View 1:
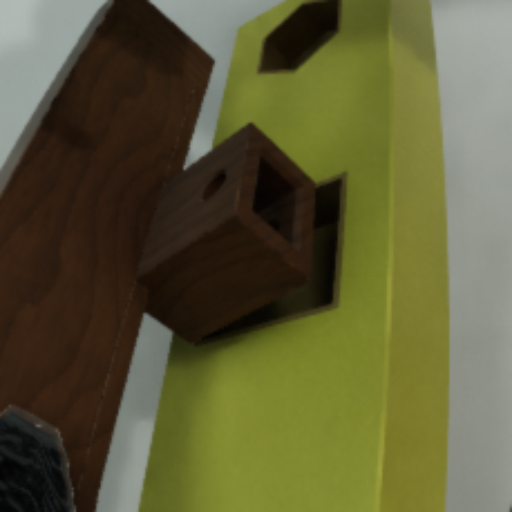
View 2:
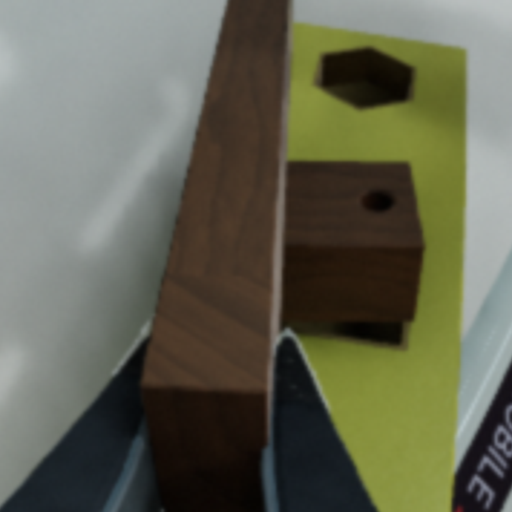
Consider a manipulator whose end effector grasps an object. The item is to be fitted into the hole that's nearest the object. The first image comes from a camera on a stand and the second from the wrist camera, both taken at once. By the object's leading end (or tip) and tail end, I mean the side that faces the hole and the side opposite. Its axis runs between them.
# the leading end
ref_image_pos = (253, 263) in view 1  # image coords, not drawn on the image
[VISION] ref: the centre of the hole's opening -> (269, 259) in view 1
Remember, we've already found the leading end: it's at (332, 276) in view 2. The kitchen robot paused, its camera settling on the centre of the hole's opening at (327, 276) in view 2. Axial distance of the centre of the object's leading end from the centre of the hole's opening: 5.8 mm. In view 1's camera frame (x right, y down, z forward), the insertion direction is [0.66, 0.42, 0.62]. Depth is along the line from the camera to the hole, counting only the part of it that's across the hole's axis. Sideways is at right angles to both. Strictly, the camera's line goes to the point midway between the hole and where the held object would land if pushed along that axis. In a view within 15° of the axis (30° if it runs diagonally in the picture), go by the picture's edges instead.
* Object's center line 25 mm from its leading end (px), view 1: (164, 189)
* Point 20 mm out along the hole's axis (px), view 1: (206, 210)
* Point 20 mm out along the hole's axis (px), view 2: (337, 212)
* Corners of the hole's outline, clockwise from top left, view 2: (262, 214), (411, 239), (401, 345), (232, 316)
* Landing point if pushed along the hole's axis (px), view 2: (329, 293)
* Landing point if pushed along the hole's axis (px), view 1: (271, 276)
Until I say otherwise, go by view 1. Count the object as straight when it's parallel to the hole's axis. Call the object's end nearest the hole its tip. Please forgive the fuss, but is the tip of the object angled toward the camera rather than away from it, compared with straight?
Yes
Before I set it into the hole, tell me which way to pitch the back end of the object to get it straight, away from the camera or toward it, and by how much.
Toward the camera by 8°
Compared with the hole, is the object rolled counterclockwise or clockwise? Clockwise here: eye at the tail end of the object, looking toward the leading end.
Counterclockwise
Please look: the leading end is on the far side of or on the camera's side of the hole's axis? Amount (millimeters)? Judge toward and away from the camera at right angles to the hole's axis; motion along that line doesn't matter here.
3.9 mm to the camera's side
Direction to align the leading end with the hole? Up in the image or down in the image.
Up
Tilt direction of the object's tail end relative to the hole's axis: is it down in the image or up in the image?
Up
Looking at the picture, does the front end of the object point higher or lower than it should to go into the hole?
lower
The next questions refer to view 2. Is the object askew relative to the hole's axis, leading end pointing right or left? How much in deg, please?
4 degrees right
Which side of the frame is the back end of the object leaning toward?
Left
